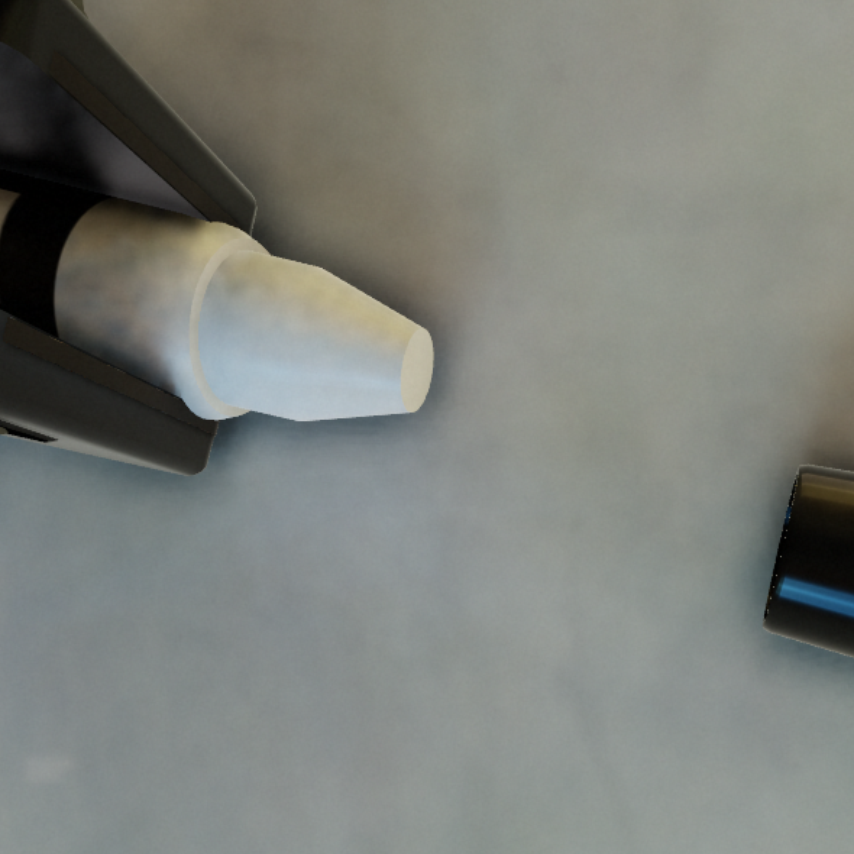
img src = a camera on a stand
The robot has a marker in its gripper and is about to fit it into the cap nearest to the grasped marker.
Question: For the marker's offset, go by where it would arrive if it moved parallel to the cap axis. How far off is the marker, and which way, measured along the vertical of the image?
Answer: 8.4 mm toward the top
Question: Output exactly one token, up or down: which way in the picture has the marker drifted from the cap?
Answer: up
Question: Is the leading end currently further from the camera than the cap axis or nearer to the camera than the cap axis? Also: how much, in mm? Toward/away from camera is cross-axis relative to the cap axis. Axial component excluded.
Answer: Can't tell exactly from this view: somewhere between 1.0 mm nearer and 10.0 mm further. A closer look or another angle would help.
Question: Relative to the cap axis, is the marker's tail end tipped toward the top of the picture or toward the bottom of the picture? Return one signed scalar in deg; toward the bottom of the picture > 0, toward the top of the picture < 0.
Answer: 0
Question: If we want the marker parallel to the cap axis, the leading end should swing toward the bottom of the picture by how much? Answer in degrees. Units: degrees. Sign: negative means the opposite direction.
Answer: 0
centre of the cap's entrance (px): (780, 547)
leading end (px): (417, 370)
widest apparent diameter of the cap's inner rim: 152 px
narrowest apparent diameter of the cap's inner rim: 5 px
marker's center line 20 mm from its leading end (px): (201, 319)
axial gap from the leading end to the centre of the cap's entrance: 37.5 mm
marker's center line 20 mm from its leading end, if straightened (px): (202, 319)
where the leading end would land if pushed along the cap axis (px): (799, 462)
